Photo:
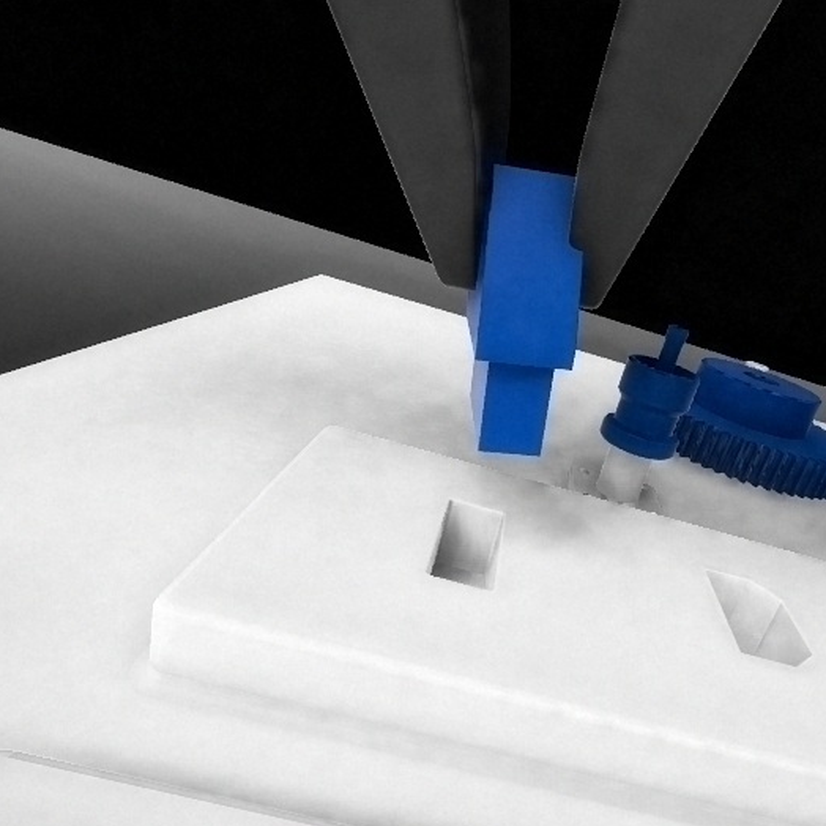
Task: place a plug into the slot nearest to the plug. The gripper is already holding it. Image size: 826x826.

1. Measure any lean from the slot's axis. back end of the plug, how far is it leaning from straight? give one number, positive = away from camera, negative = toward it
-2°
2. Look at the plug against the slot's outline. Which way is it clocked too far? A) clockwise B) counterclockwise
B
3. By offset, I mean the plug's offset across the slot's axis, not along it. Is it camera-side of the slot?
No.
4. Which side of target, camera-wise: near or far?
Far.
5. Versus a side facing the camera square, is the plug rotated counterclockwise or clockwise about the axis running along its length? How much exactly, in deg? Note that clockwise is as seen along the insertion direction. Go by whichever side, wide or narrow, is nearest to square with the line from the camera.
counterclockwise, 8°
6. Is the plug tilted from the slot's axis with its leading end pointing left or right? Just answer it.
right
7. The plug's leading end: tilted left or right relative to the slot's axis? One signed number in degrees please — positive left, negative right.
-8
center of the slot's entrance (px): (470, 539)
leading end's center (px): (501, 422)
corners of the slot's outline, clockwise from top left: (450, 498), (505, 512), (494, 590), (425, 572)
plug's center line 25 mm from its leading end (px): (533, 183)
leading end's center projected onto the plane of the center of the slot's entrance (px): (470, 530)
